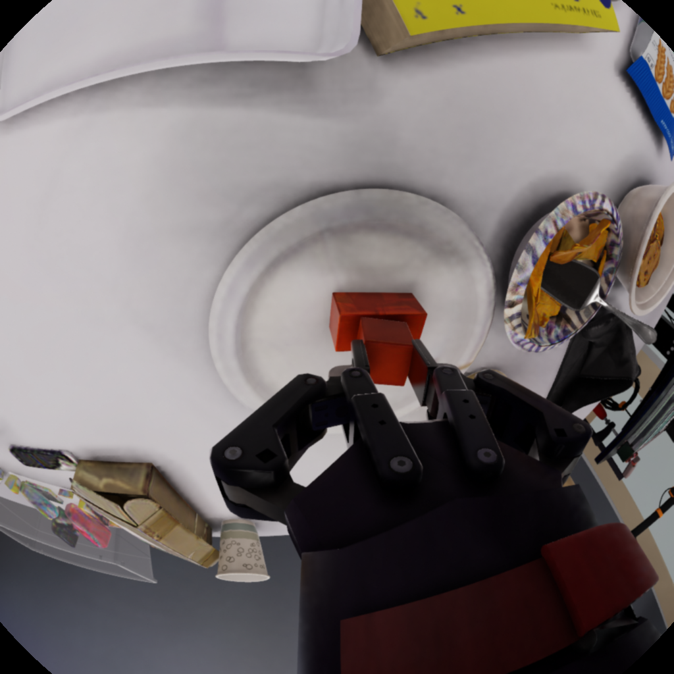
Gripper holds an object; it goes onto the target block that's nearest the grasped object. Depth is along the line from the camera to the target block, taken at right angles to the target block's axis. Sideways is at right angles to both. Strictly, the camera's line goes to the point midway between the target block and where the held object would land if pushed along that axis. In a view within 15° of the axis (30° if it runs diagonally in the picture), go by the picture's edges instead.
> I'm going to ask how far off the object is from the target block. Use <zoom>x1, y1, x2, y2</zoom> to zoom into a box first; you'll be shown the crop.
<zoom>280, 260, 460, 440</zoom>
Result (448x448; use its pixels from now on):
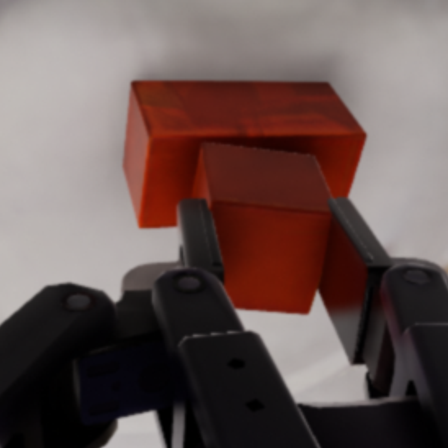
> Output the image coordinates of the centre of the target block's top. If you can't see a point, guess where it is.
[254, 182]
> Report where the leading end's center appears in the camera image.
[248, 197]
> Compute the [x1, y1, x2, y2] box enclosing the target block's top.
[137, 133, 369, 230]
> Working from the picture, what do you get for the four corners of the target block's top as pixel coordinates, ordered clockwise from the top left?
[148, 136], [369, 133], [342, 220], [137, 230]
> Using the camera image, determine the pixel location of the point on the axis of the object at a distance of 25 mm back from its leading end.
[262, 255]
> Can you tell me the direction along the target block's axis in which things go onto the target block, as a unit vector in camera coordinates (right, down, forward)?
[-0.18, -0.61, 0.77]
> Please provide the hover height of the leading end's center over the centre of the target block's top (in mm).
4.9 mm
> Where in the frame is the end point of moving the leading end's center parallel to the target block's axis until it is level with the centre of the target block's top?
[242, 185]
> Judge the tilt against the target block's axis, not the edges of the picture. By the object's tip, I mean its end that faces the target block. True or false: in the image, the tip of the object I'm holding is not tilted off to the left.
True
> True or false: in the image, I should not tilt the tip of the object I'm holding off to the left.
False
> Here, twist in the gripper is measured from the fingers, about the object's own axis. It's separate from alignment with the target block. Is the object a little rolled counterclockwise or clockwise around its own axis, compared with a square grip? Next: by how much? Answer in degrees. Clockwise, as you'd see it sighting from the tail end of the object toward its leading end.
Clockwise, 6.7°
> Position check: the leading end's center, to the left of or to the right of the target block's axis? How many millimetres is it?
Left, 3.2 mm
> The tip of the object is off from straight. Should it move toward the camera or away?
toward
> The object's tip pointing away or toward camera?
away
